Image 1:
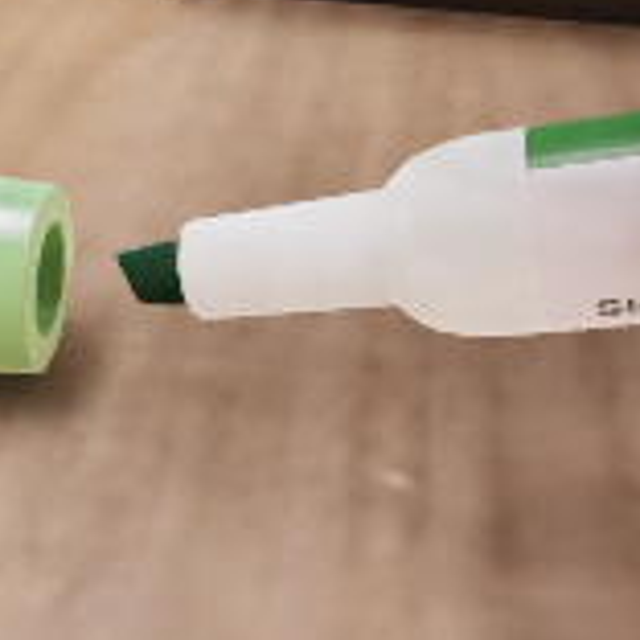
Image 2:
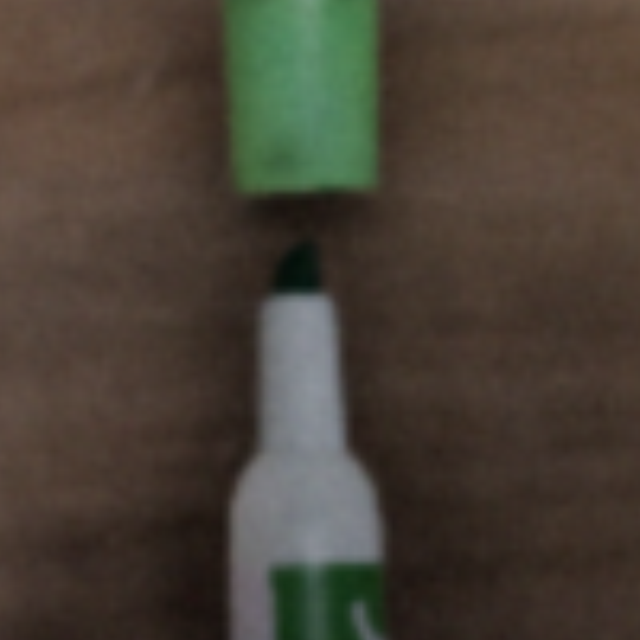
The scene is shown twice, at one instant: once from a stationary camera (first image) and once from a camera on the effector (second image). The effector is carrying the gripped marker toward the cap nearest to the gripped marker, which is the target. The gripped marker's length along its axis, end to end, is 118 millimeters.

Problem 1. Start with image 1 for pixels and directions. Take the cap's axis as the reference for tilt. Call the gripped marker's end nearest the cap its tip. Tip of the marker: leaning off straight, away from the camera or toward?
Away
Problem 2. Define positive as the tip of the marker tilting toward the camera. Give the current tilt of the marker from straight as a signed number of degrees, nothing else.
-8
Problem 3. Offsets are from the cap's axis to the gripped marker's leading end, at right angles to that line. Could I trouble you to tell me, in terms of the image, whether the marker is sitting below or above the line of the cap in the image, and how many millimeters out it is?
Above, 1.2 mm
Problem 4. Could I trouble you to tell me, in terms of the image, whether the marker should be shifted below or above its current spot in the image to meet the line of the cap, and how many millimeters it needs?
Below, 1.2 mm
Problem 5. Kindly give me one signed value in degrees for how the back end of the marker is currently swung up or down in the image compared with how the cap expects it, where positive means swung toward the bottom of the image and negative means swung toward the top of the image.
-12°
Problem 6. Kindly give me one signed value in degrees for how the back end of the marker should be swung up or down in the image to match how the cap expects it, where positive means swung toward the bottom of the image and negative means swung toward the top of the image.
+12°
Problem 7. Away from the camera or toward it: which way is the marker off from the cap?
toward
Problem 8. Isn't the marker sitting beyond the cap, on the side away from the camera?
No
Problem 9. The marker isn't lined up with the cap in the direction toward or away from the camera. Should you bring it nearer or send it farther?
Farther
